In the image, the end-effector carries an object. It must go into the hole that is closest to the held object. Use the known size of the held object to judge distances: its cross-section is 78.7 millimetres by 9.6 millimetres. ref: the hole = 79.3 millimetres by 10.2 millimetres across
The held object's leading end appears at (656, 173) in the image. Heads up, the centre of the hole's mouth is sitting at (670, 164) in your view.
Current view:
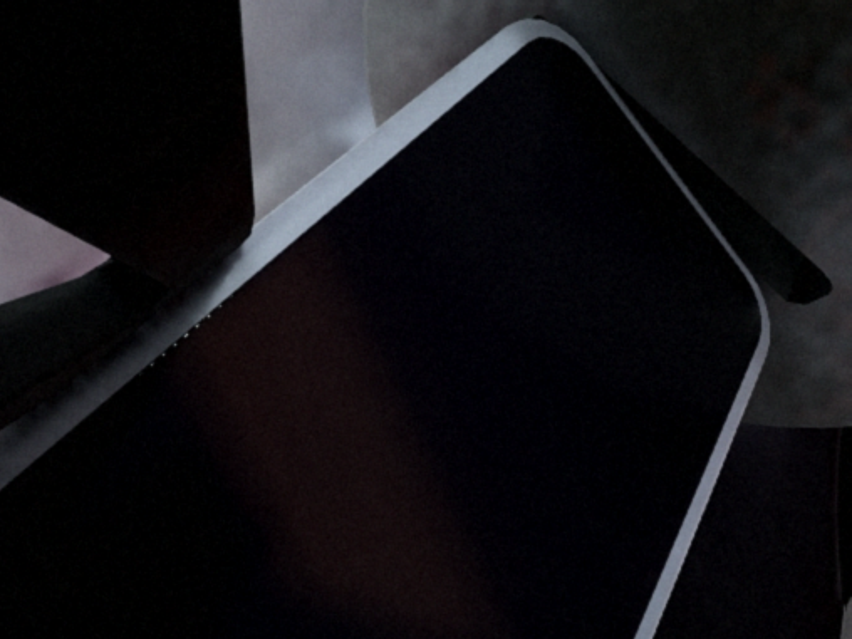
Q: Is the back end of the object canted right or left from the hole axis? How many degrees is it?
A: Left, 1 degree

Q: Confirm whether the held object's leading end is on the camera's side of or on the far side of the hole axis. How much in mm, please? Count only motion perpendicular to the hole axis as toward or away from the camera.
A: Far side, 2 mm

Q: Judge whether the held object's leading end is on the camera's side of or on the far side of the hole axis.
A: Far side

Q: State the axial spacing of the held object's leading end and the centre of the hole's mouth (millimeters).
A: 2 mm

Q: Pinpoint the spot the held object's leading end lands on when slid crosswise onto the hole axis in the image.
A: (666, 169)

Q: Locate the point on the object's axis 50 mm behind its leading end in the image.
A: (541, 337)

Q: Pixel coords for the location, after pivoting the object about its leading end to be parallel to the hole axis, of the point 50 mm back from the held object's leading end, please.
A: (543, 343)

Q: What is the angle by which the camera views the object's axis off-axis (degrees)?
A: 35 degrees

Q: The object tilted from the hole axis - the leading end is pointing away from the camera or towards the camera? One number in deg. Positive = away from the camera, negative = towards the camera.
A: 1

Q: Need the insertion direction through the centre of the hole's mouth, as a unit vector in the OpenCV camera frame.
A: [0.54, -0.65, 0.53]

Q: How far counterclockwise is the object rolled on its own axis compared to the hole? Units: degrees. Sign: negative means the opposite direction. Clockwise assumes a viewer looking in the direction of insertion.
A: -11

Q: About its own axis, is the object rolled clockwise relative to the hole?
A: Yes

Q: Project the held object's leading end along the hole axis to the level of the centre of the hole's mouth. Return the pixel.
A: (660, 168)
